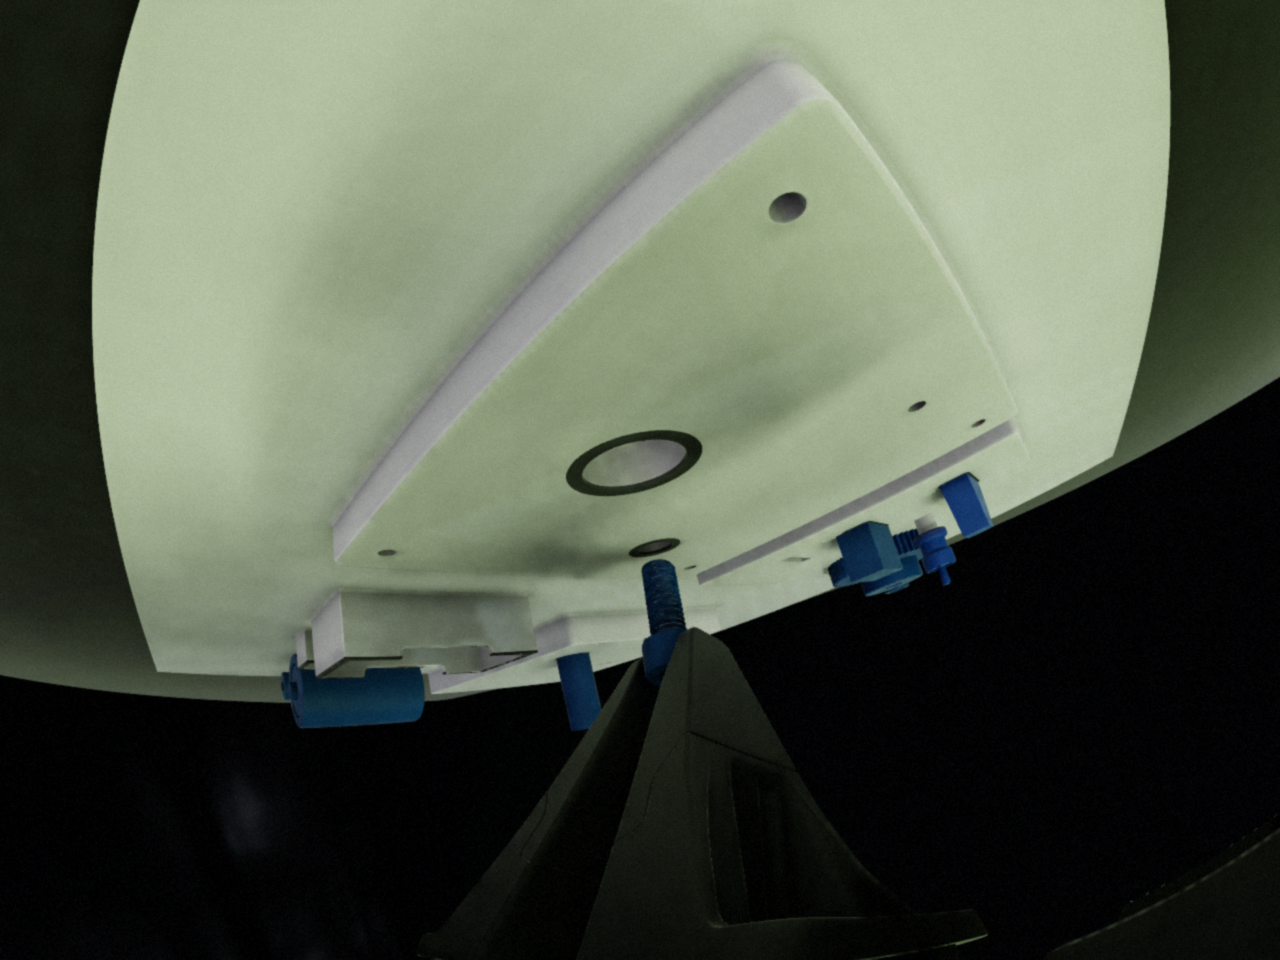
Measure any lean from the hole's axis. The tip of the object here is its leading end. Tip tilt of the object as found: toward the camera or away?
As found, the tip is tilted 22° away from the camera.
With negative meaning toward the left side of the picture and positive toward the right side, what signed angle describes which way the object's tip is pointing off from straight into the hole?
+4°
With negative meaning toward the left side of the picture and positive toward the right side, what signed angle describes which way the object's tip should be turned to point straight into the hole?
-4°
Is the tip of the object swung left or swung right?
It's swung right.
